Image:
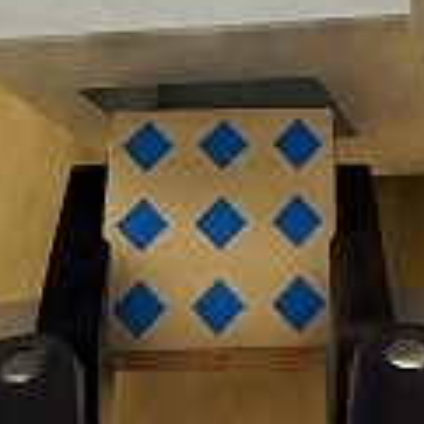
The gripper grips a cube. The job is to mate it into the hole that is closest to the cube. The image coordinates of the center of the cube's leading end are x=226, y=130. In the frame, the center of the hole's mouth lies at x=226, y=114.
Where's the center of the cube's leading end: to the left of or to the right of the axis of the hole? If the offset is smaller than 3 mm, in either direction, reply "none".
none
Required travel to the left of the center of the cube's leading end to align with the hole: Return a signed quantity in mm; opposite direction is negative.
0.2
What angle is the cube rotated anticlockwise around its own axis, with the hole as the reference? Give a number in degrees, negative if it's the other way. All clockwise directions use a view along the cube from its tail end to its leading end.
-14
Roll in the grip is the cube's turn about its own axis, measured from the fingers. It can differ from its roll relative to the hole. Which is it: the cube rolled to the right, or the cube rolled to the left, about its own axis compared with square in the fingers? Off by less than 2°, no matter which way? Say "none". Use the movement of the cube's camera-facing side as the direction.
none
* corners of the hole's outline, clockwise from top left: x=74, y=89, x=317, y=75, x=360, y=137, x=150, y=147
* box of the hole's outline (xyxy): [74, 75, 360, 147]
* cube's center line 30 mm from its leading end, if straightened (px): x=214, y=357
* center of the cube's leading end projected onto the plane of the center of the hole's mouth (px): x=227, y=115
